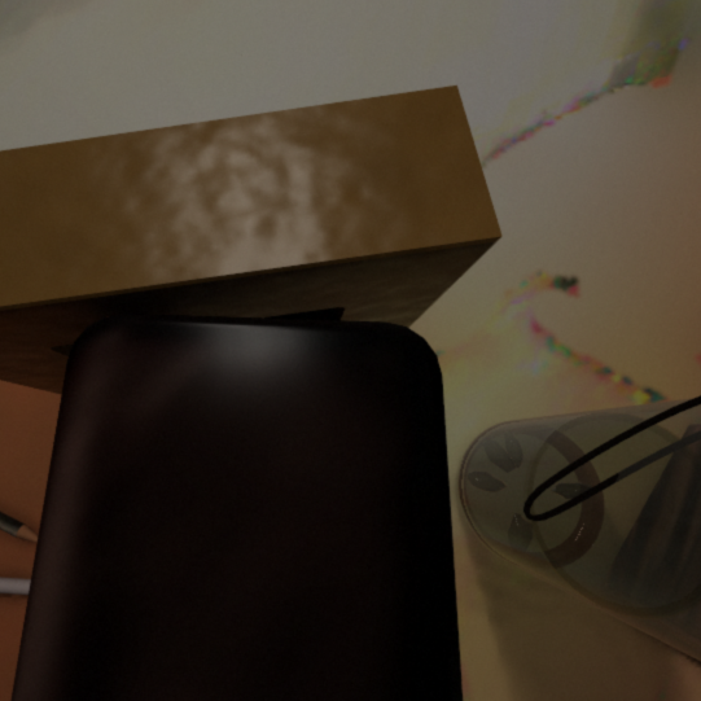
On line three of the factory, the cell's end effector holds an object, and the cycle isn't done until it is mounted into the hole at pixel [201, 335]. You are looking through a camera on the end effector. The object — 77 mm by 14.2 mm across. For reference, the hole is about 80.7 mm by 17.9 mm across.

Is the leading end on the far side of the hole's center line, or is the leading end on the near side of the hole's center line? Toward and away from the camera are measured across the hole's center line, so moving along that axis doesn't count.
near side
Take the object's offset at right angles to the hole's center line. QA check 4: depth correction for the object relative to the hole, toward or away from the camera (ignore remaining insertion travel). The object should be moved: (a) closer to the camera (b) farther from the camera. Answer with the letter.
b
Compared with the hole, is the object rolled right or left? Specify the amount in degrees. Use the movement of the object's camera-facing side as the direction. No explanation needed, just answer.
1° right
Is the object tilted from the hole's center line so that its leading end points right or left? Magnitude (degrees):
10° right
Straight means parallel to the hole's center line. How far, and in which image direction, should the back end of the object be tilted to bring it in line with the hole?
10° to the right
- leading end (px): (255, 324)
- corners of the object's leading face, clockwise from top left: (99, 310), (413, 320), (396, 337), (121, 327)
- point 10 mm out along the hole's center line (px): (205, 369)
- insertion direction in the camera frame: [-0.13, -0.96, 0.26]
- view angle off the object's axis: 74°
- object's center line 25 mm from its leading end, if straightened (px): (270, 439)
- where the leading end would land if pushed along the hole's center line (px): (251, 296)
